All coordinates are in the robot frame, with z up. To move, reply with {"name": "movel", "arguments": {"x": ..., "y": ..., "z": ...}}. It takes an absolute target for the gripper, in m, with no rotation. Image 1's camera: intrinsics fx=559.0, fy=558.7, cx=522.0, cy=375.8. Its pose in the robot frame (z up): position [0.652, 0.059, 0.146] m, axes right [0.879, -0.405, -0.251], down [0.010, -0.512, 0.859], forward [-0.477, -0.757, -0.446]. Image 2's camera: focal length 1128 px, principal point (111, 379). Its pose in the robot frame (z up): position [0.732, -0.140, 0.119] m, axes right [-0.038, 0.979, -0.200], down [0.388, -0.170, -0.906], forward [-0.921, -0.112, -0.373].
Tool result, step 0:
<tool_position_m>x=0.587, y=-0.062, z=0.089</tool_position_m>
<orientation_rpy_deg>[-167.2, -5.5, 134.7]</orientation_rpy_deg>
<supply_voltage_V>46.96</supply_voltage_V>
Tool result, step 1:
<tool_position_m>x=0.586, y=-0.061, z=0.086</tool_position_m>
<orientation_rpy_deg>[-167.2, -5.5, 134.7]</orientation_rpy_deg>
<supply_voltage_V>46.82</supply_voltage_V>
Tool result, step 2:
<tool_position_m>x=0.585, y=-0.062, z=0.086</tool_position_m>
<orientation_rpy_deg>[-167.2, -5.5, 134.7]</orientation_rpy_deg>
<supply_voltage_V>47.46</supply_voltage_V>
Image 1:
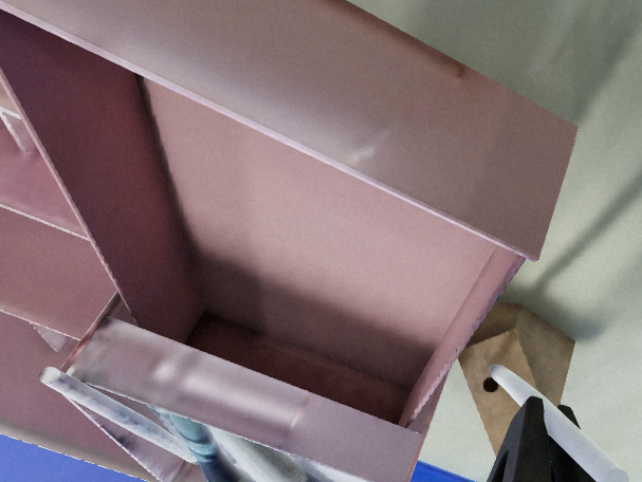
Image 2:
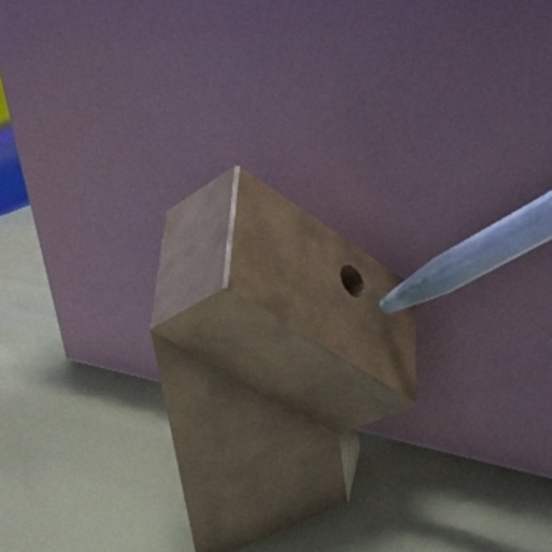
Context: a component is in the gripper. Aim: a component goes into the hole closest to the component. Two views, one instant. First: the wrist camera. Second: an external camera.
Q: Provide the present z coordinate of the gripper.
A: 0.086 m
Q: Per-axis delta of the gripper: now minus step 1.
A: x=-0.001, y=-0.001, z=0.000
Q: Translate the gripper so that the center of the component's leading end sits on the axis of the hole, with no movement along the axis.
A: {"name": "movel", "arguments": {"x": 0.584, "y": -0.065, "z": 0.092}}
